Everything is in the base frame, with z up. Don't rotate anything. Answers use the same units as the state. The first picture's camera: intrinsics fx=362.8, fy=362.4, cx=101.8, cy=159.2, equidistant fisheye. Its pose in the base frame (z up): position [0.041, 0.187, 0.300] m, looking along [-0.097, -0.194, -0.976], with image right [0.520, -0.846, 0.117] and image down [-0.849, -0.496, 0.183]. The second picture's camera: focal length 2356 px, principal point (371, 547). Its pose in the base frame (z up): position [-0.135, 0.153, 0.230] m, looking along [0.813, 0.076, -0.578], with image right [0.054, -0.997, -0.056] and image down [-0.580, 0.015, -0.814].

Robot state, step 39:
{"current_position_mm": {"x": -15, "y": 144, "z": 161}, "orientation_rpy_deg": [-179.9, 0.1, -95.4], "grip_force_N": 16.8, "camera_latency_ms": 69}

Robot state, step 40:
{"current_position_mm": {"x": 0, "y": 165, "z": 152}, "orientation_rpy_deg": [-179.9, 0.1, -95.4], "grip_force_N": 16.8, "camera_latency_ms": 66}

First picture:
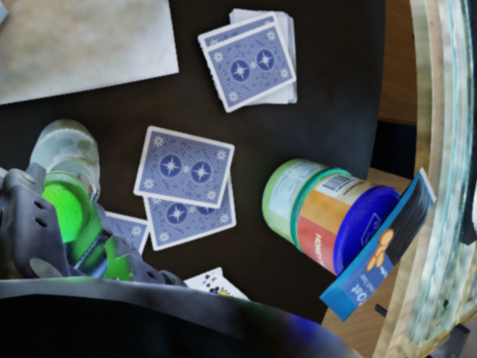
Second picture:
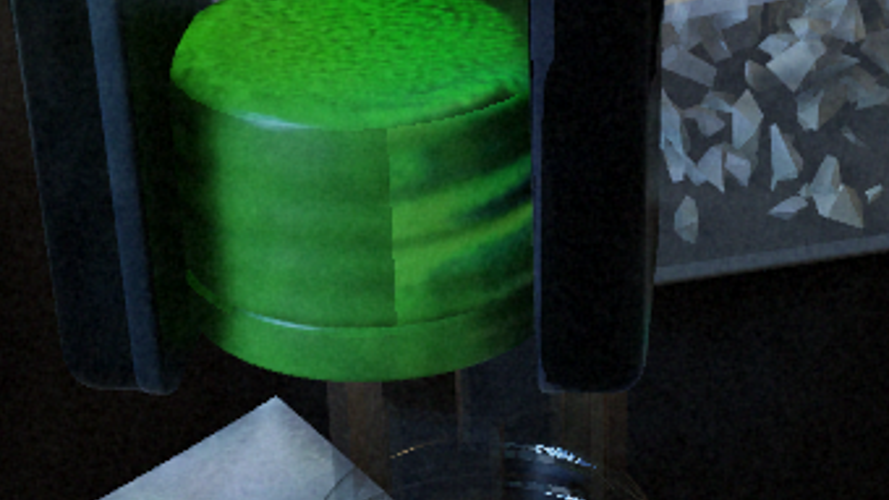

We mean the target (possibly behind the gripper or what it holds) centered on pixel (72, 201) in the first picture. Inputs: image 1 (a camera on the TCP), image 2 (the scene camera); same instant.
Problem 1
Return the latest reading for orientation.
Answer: [-179.9, 0.1, -95.4]
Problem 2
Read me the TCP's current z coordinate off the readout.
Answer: 152 mm
